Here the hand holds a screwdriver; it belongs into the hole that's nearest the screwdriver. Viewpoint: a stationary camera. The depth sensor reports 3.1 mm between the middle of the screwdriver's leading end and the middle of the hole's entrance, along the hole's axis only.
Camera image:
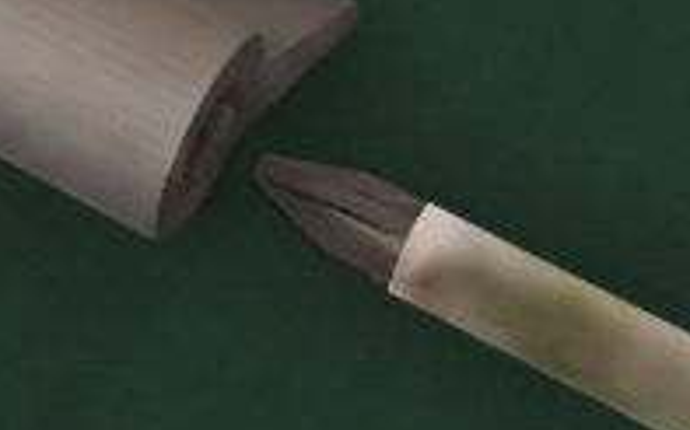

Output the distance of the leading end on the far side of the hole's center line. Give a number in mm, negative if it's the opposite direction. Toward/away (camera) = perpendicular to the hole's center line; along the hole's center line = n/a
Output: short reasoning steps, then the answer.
Leading end at (257, 169), hole at (211, 137)
Gap along the axis ≈ 3.1 mm
Pushed straight in, it lands at (212, 146)
Its miss has a component of 5.1 px away from the camera
Scale that way ≈ 3.34 px/mm
Offset = 5.1 / 3.34 = 1.5 mm
Answer: 1.5
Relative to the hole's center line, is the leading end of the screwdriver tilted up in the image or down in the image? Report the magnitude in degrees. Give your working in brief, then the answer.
Leading end at (257, 169)
20 mm back along its center line: (570, 325)
If it were straight, that would be at (567, 331)
The difference has a component of 5.9 px up in the image
At about 17.4 px/mm, that's 5.9 / 17.4 = 0.3 mm
Its tail end leans asin(0.3 / 20) = 1° that way, so its leading end points down in the image
Answer: 1° down
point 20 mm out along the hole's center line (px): (518, 296)
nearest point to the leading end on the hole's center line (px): (256, 160)
